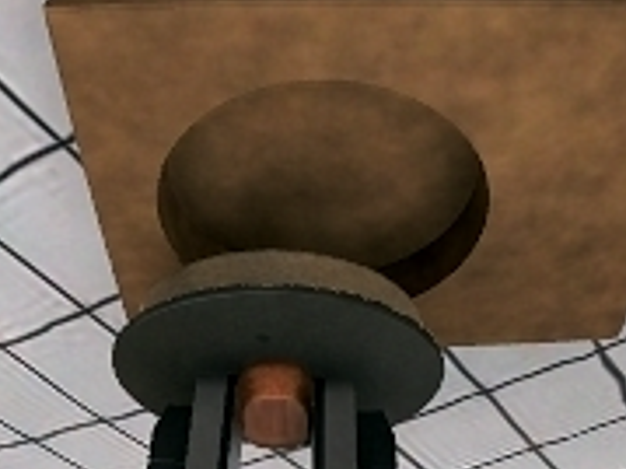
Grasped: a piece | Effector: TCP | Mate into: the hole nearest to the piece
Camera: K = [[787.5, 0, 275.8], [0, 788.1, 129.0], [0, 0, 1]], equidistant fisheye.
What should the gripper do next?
Tilt the piece's tail end 5 deg toward the camera, pivoting on its leading end. Move the piece 7 mm right and 17 mm toward the camera. Then guide it straight in.
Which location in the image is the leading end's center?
[279, 331]
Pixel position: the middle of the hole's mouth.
[322, 216]
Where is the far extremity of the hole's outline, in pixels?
[317, 317]
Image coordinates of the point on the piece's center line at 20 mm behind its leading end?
[275, 427]
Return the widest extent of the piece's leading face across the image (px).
282 px
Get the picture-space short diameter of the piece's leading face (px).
146 px
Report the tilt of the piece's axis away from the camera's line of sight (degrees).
59 deg
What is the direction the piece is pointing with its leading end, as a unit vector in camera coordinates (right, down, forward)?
[0.04, -0.70, 0.71]
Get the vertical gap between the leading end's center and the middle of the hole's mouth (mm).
14 mm
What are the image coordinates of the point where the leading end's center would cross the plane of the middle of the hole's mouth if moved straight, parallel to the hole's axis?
[282, 275]
